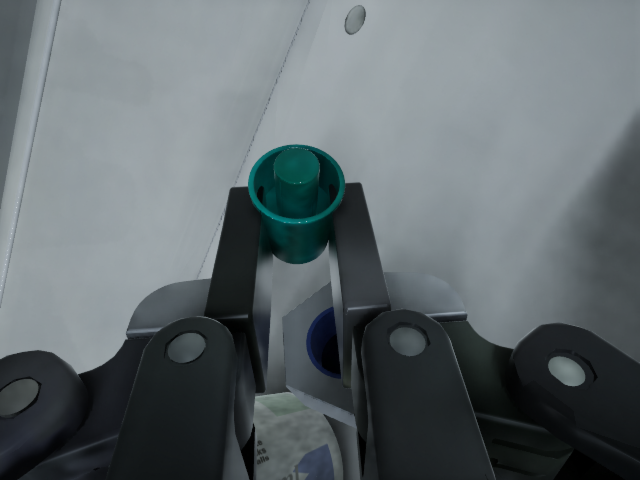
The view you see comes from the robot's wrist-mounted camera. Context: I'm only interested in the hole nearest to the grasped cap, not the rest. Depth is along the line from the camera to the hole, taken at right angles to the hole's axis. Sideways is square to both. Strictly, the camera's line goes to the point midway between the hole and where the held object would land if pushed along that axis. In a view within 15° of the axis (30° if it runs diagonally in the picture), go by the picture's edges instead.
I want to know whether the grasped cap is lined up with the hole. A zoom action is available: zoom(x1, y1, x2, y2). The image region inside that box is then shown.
zoom(70, 50, 440, 420)
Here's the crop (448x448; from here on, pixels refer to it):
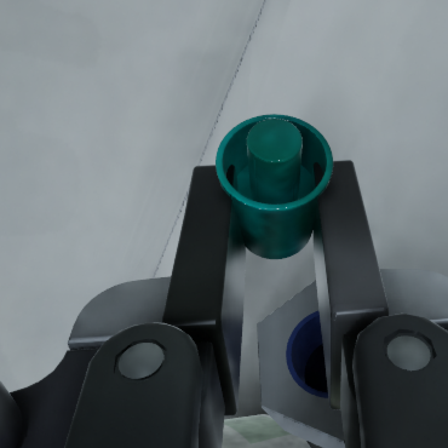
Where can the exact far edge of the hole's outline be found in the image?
(316, 316)
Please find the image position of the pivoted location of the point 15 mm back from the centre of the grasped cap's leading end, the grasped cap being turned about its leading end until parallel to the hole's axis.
(255, 180)
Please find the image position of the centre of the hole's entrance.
(331, 351)
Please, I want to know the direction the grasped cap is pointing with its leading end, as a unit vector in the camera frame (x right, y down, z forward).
[-0.04, 0.47, 0.88]
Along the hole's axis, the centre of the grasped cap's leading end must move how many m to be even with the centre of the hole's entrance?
0.0291 m
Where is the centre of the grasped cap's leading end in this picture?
(275, 225)
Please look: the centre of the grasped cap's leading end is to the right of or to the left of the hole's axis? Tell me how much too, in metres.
left, 0.0007 m
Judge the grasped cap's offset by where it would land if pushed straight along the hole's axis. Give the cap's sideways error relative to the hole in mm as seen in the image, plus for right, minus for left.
-0.7 mm
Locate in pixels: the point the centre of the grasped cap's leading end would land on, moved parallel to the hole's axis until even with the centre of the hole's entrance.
(302, 289)
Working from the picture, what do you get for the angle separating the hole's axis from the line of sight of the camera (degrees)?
21°
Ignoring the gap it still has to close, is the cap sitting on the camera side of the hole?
No
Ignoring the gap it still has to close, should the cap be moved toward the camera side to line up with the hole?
Yes
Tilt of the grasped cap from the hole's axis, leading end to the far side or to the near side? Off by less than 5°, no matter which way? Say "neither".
far side
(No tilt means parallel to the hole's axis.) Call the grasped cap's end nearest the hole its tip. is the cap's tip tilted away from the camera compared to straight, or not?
yes
